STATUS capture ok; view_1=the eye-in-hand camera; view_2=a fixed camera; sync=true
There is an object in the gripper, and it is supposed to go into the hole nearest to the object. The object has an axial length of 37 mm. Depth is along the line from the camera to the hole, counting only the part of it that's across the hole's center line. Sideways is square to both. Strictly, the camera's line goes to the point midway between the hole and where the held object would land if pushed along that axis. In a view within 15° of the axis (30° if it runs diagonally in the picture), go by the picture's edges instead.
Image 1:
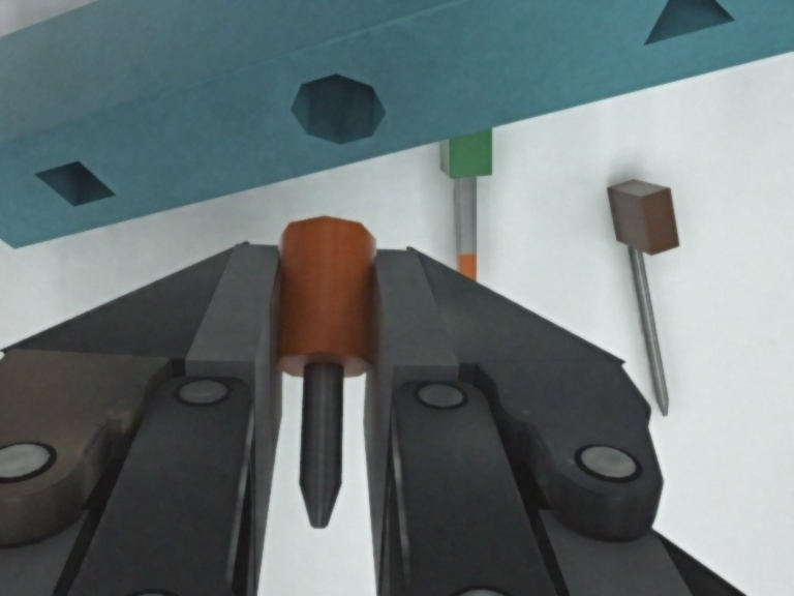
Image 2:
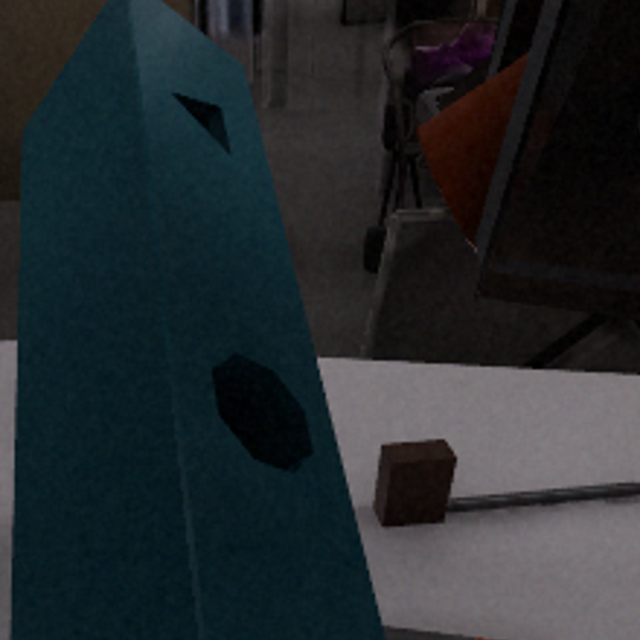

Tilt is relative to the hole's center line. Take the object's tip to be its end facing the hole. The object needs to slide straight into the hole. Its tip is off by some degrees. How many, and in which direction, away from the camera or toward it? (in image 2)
5.4 degrees, toward the camera.
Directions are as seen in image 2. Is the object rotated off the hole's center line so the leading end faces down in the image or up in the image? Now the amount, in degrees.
8.6° up
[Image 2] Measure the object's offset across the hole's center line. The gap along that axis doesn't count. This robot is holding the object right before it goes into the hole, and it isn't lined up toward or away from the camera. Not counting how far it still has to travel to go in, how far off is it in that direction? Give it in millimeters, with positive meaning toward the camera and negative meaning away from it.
+1.7 mm
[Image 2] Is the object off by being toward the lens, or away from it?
Toward the lens, 1.7 mm.
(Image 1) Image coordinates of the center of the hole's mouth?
(338, 111)
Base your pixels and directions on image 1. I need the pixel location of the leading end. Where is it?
(327, 237)
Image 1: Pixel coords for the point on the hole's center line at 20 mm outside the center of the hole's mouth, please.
(330, 210)
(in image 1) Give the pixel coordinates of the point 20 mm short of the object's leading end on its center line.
(323, 383)
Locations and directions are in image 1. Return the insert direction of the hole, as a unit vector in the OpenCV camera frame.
[0.01, -0.86, 0.52]
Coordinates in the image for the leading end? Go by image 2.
(453, 196)
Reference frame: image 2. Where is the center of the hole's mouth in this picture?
(264, 411)
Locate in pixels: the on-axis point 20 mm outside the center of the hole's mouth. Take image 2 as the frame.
(412, 301)
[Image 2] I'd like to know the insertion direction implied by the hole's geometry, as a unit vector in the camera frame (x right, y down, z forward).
[-0.64, 0.46, 0.61]
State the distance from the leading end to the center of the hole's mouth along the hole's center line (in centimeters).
2.86
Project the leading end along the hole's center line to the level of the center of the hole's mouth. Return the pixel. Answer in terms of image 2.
(228, 380)
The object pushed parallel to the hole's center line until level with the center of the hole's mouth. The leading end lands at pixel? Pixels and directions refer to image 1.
(339, 85)
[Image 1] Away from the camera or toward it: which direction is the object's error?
Toward the camera.
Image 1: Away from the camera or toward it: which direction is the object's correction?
Away from the camera.
